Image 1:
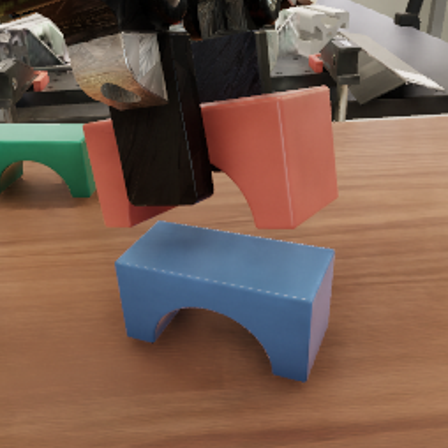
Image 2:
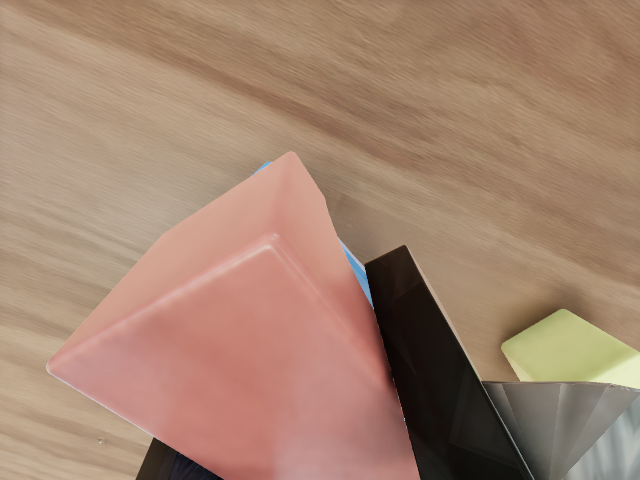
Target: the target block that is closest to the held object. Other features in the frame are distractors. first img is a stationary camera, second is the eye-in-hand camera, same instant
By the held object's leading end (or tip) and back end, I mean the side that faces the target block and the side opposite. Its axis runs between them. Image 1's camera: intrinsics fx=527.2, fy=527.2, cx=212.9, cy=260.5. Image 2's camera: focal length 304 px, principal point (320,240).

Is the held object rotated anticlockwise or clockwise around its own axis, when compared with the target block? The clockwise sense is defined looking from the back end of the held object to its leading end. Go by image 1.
Clockwise
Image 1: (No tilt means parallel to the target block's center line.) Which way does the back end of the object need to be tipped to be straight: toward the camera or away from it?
The back end needs to be tipped toward the camera.
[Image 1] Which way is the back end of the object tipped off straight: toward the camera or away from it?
The back end is tipped away from the camera.
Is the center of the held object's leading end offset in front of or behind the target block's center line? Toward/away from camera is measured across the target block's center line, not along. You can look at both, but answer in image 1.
In front
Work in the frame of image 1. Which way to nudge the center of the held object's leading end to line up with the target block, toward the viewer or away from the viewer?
Away
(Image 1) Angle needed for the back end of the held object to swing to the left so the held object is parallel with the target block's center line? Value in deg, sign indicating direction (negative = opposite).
-6
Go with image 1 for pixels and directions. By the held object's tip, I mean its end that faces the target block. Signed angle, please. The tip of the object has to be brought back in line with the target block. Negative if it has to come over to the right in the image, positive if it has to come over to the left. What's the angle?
6°
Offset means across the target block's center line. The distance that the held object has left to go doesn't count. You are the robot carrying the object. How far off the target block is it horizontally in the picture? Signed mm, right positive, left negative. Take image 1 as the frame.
-1.4 mm
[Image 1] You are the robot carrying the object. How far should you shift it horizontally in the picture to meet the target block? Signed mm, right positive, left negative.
+1.4 mm
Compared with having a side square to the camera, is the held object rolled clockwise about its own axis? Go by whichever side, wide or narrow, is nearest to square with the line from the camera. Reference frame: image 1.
Yes
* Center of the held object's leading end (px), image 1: (217,214)
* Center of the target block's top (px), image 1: (224,254)
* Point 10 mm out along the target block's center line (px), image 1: (223,225)
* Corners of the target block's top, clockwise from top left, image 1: (111,261), (158,218), (336,248), (312,303)
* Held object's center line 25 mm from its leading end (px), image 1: (203,122)
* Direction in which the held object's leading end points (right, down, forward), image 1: [0.15, 0.94, 0.31]
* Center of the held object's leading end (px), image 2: (315,305)
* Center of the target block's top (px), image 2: (304,286)
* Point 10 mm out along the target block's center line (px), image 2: (304,303)
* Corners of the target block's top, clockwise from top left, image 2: (181,236), (268,158), (416,331), (334,390)
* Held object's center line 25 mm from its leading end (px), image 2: (316,423)
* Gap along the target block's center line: 15.1 mm
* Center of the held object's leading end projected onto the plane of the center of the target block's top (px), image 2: (314,279)
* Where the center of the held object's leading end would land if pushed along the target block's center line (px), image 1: (219,260)
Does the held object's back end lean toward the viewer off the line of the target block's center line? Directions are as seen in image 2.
No
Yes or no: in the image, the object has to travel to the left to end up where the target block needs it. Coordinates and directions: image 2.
Yes
